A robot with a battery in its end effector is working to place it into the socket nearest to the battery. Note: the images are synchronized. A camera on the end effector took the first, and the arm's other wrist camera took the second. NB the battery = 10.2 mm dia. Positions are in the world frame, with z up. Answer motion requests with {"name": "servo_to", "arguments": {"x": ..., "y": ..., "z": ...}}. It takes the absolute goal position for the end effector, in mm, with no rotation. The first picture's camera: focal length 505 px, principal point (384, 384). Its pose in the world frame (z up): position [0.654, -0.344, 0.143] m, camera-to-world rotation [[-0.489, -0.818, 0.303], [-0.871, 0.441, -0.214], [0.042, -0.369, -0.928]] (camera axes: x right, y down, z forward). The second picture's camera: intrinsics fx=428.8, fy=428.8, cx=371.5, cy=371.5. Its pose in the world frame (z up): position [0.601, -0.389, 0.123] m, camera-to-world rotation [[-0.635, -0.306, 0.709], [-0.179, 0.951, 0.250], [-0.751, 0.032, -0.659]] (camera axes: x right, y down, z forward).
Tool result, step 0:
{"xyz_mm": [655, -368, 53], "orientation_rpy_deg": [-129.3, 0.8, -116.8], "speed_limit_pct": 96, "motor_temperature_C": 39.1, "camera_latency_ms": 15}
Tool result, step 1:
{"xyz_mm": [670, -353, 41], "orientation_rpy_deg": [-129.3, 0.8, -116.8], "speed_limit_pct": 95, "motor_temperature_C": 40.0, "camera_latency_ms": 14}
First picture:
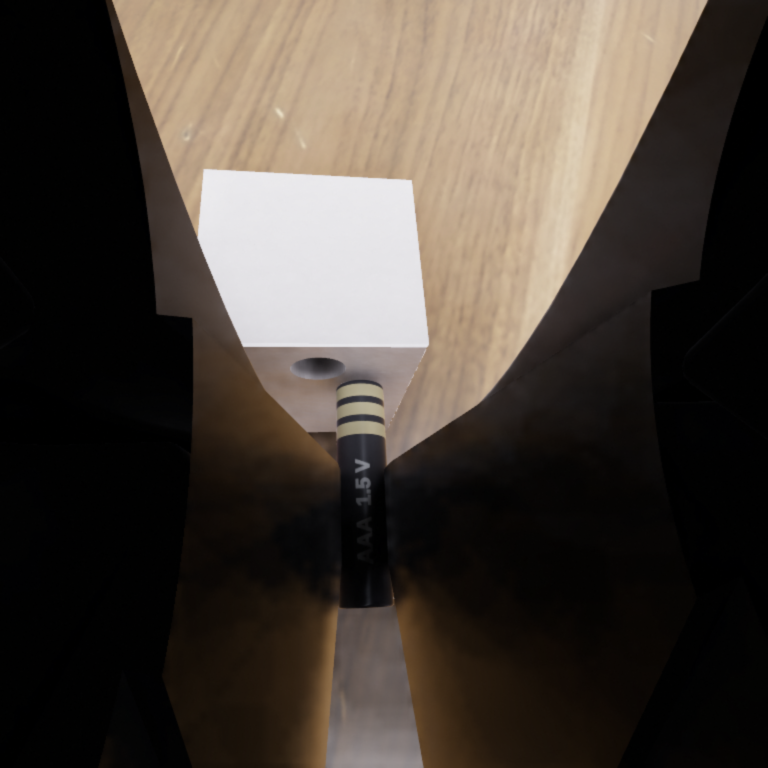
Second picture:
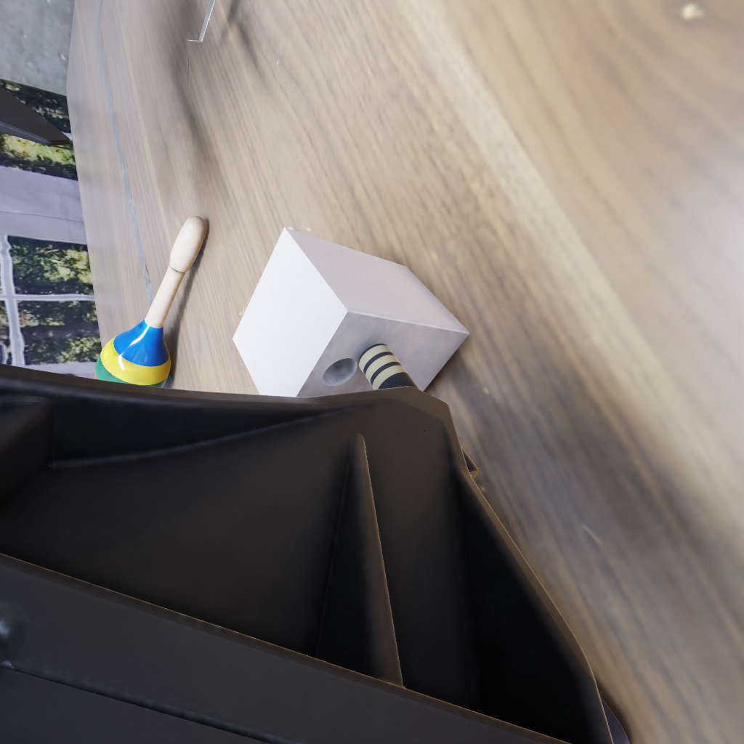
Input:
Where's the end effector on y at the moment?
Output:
-353 mm

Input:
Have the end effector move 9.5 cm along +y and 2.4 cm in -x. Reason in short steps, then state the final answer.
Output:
Now at [670, -353, 41]
Move by [-24, 95, 0]
x: 670 - 24 = 646
y: -353 + 95 = -258
z: 41 + 0 = 41
Final answer: {"name": "servo_to", "arguments": {"x": 646, "y": -258, "z": 41}}

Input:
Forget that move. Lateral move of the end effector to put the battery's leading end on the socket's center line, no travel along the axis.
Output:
{"name": "servo_to", "arguments": {"x": 674, "y": -345, "z": 48}}

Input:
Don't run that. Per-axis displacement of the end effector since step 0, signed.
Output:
[15, 15, -12]
